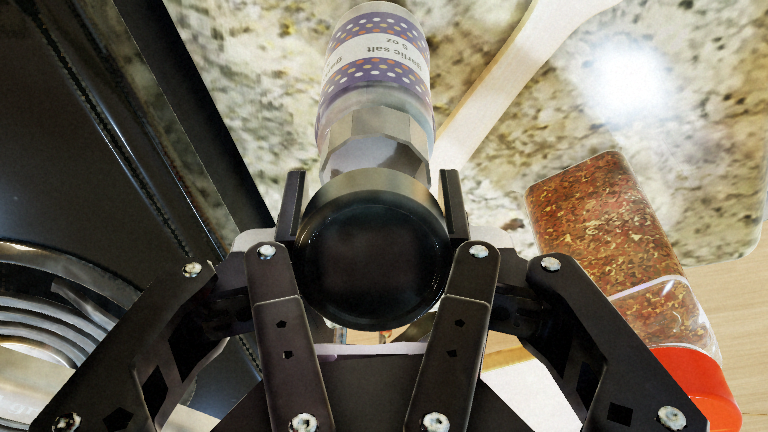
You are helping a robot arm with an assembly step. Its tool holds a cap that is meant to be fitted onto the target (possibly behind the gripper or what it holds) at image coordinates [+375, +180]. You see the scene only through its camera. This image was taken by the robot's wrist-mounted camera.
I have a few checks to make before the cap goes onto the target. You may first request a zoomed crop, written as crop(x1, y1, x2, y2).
crop(230, 70, 480, 320)
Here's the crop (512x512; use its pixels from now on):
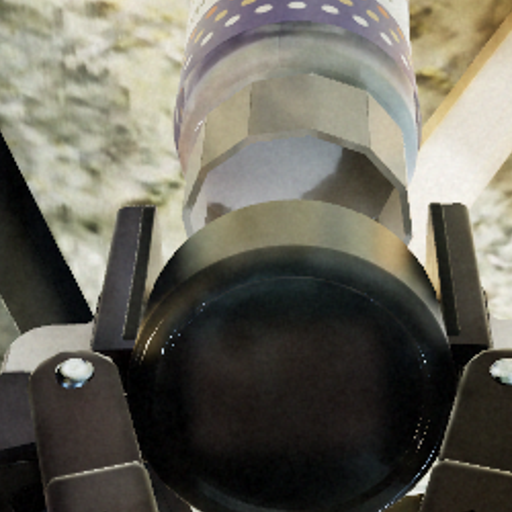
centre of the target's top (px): [298, 226]
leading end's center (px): [296, 336]
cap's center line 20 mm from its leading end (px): [294, 398]
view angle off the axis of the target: 37°
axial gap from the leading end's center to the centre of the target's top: 30.7 mm
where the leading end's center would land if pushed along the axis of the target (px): [298, 215]
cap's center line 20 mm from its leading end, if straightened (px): [294, 433]
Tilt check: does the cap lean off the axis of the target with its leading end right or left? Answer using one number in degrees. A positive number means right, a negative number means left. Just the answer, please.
0
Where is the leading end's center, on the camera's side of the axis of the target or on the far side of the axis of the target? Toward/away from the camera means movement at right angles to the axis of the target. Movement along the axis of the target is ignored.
camera's side
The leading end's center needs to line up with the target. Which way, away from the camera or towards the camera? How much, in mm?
away, 2.3 mm
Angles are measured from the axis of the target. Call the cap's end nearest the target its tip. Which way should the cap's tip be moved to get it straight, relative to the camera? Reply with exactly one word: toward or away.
toward
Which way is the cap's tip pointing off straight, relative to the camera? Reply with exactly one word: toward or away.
away
